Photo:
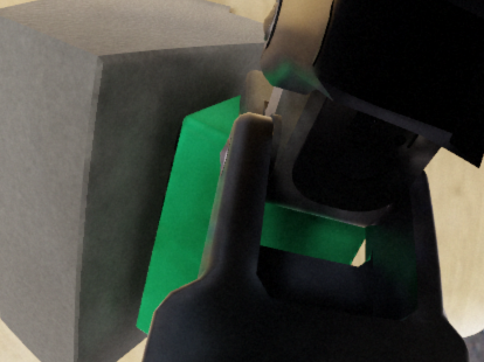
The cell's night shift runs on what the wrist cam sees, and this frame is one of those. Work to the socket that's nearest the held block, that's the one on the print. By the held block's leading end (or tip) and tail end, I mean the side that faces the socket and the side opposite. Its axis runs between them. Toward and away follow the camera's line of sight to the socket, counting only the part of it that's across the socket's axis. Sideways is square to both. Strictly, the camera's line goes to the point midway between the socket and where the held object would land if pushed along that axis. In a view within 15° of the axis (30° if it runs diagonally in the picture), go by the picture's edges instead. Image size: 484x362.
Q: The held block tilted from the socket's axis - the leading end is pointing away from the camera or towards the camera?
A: Towards
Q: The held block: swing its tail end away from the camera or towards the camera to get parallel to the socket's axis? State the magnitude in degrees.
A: Towards, 4°
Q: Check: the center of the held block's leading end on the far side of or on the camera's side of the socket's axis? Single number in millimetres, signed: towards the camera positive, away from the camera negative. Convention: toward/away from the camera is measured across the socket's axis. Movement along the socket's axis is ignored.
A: +13.7
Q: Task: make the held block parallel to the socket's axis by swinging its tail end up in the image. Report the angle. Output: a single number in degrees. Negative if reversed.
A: -2
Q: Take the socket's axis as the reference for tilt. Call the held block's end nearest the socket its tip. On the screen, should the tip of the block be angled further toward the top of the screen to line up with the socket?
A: Yes
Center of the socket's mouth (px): (193, 219)
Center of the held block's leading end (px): (189, 216)
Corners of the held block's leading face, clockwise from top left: (183, 116), (249, 90), (193, 272), (135, 328)
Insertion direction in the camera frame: [-0.80, -0.42, 0.43]
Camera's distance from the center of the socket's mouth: 11.9 cm
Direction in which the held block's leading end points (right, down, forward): [-0.84, -0.41, 0.36]
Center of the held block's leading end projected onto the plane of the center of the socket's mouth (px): (177, 208)
